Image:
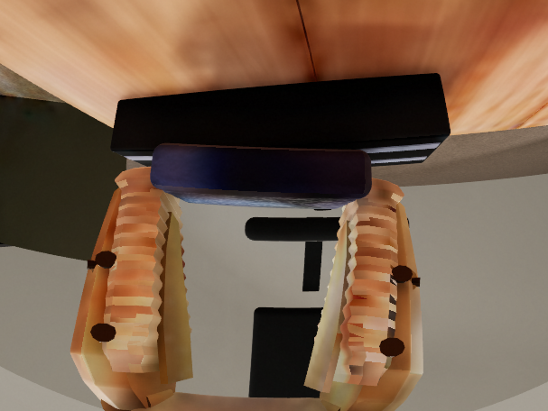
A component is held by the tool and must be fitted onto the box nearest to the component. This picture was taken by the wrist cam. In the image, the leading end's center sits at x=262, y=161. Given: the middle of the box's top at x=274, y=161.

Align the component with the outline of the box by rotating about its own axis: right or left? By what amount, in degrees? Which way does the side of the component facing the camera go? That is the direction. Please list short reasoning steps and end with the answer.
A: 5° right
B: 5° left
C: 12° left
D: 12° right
Across its leading end, its midline runs from x=174, y=157 to x=351, y=163
Matched to the box, that would run from x=180, y=161 to x=354, y=159
So it's rolled about 12° right
Answer: C
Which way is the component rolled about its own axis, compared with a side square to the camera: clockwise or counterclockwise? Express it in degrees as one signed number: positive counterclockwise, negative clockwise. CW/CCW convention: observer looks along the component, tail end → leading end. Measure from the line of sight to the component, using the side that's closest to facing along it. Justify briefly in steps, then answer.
Across its leading end, its midline runs from x=174, y=157 to x=351, y=163
Square to the camera, that would run from x=173, y=156 to x=351, y=164
So it's rolled about 1° counterclockwise
Answer: +1
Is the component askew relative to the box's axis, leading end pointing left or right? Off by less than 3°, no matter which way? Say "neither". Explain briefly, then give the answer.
Leading end at x=262, y=161
10 mm back along its center line: x=261, y=184
If it were straight, that would be at x=261, y=184
The difference has a component of 0.5 px left
At about 2.4 px/mm, that's 0.5 / 2.4 = 0.2 mm
Its tail end leans asin(0.2 / 10) = 1° that way, so its leading end points right
Answer: neither
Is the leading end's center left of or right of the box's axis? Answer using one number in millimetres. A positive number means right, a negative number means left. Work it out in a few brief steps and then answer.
Leading end at x=262, y=161, box at x=274, y=161
Gap along the axis ≈ 6.1 mm
Pushed straight on, it lands at x=262, y=147
Its miss has a component of 11.9 px left
Scale that way ≈ 2.14 px/mm
Offset = 11.9 / 2.14 = 5.6 mm
Answer: -5.6
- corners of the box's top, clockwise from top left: x=108, y=151, x=452, y=135, x=423, y=164, x=158, y=173
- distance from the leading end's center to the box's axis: 27.8 mm
